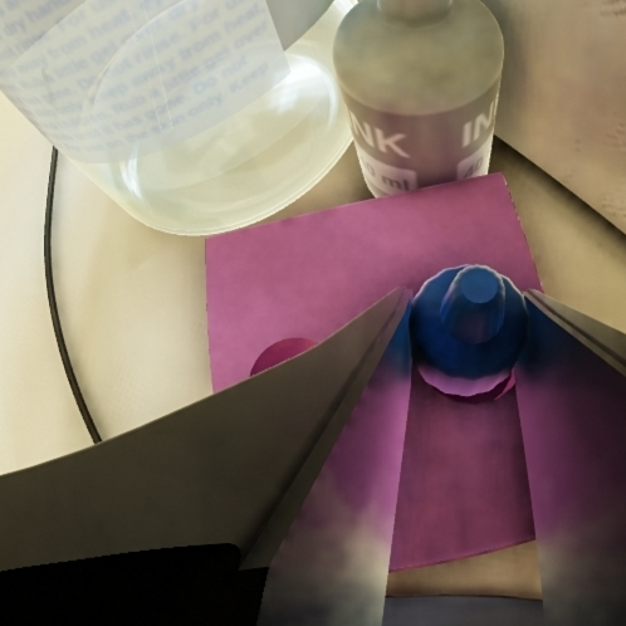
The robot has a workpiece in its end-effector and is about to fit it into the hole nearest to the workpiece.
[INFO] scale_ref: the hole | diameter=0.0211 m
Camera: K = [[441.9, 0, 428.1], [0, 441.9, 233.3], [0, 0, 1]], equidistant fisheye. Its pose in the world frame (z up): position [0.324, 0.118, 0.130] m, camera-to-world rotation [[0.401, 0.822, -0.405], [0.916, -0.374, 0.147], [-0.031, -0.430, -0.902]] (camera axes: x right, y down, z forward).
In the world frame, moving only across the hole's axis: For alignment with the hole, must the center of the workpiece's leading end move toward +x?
Yes
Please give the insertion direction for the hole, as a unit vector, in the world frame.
[0.00, 0.00, -1.00]
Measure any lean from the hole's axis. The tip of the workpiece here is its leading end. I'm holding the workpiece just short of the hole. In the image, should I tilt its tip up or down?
Up
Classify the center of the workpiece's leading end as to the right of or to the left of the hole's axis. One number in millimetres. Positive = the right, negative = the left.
-2
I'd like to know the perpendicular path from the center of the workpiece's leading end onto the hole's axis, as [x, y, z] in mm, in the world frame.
[1.0, 1.7, 0.0]
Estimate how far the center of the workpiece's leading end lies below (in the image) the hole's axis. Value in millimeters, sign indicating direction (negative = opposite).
0
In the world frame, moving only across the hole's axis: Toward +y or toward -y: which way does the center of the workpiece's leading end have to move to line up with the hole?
+y
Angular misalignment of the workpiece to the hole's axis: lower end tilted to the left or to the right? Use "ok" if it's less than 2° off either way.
ok
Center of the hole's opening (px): [472, 350]
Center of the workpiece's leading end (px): [464, 340]
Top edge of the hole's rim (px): [470, 299]
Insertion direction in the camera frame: [0.03, 0.43, 0.90]
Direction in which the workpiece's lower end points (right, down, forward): [0.01, 0.46, 0.89]
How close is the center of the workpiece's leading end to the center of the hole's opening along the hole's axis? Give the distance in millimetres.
Unclear when looking along the axis: roughly 4 to 15 mm. A side view would settle it.
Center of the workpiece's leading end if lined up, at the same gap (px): [475, 342]
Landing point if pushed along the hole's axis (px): [462, 349]
